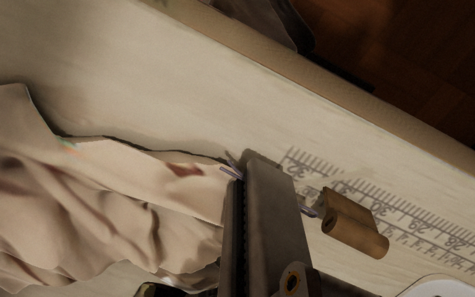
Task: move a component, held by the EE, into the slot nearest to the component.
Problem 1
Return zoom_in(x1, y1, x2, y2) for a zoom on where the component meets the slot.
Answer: zoom_in(260, 170, 360, 270)
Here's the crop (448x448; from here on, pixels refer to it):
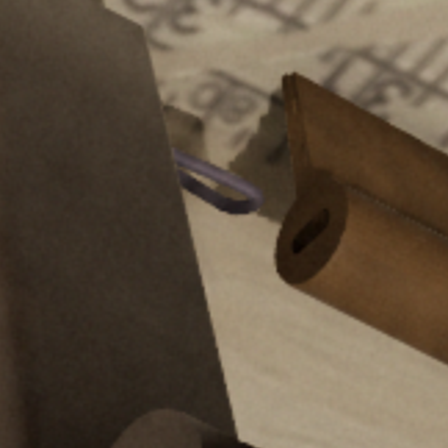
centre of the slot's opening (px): x=310, y=231
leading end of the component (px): x=258, y=207
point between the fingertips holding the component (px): x=0, y=72
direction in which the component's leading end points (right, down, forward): [0.85, 0.46, 0.24]
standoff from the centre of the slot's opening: 5.4 mm
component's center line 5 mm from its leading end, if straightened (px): x=219, y=187
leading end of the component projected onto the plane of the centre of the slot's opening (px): x=300, y=229
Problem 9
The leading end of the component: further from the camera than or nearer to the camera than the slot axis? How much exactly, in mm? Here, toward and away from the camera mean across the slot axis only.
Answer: further, 1.8 mm
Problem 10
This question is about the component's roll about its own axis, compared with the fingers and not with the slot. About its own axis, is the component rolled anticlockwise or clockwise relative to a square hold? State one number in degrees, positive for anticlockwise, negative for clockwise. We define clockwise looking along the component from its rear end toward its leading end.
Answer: -6.4
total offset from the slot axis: 1.9 mm
